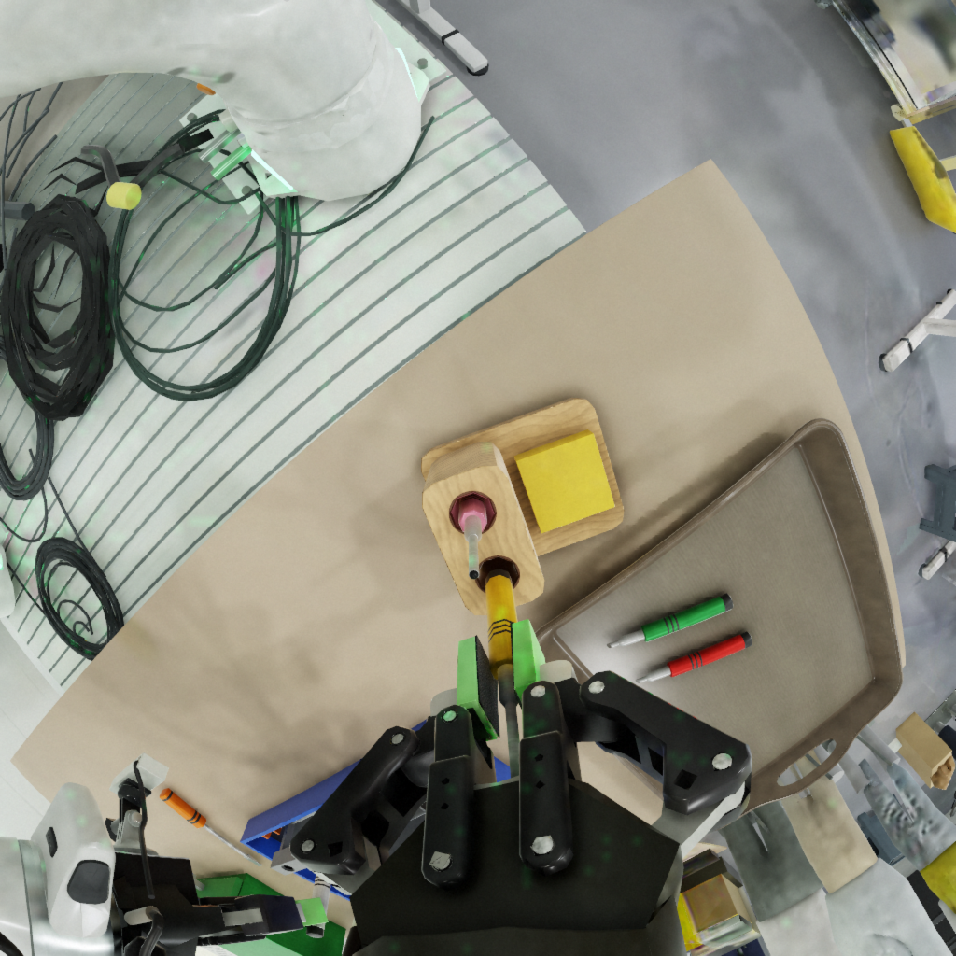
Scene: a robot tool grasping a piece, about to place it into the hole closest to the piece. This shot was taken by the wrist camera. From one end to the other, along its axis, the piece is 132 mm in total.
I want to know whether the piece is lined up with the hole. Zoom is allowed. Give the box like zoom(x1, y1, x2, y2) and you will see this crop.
zoom(450, 530, 550, 630)
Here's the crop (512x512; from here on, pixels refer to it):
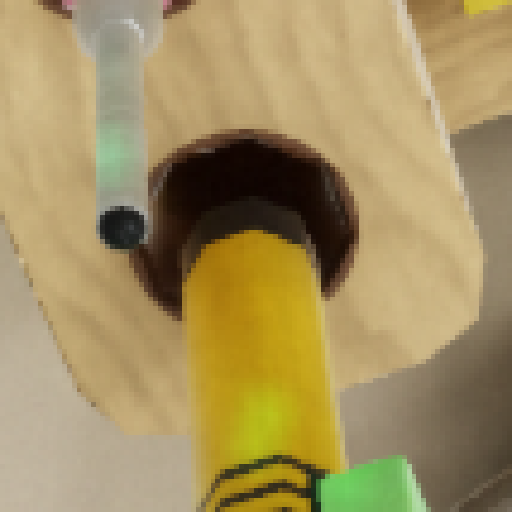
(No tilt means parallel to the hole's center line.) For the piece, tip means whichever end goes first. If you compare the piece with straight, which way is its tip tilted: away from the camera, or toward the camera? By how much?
Toward the camera, 2.4 degrees
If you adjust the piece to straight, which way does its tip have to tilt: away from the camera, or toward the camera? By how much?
Away from the camera, 2.4 degrees
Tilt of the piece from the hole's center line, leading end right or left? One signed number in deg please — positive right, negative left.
0.7
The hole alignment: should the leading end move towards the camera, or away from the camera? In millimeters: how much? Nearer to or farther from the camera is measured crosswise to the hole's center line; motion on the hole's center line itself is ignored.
0.4 mm towards
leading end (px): (248, 249)
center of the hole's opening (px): (243, 234)
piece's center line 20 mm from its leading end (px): (258, 352)
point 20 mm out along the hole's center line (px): (254, 327)
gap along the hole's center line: 2.7 mm
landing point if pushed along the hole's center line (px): (246, 238)
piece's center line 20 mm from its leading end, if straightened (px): (259, 344)
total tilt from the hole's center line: 2.5°
